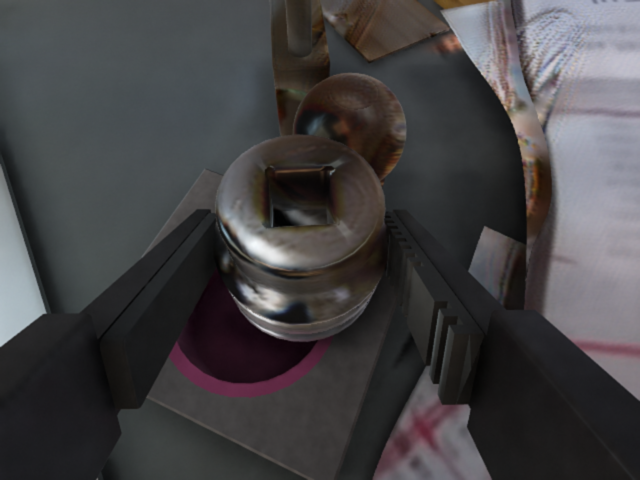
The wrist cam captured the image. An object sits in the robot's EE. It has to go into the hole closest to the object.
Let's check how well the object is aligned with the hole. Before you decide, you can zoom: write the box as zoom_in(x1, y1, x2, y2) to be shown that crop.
zoom_in(70, 110, 440, 480)
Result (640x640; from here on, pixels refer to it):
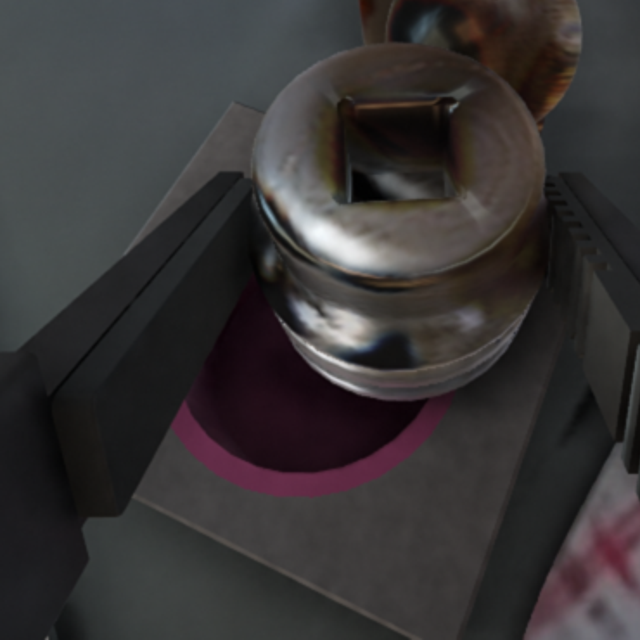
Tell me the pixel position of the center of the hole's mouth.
[312, 328]
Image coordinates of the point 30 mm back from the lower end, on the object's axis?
[400, 183]
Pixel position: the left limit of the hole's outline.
[174, 365]
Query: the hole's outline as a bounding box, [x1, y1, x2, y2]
[174, 209, 447, 472]
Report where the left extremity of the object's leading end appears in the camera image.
[277, 306]
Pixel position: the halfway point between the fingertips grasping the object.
[402, 211]
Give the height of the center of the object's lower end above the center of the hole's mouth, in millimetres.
1 mm
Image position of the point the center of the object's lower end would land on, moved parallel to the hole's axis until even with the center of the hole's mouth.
[403, 275]
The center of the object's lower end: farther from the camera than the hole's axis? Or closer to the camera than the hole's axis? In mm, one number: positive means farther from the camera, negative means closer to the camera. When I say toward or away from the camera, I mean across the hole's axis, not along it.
5
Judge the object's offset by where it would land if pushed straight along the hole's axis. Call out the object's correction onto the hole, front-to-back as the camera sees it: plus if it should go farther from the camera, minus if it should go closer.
-5 mm
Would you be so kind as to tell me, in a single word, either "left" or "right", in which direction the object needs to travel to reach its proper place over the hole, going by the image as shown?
left
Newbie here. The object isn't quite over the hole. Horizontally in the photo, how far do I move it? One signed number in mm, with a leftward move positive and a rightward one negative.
+17 mm
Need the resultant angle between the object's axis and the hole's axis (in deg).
1°
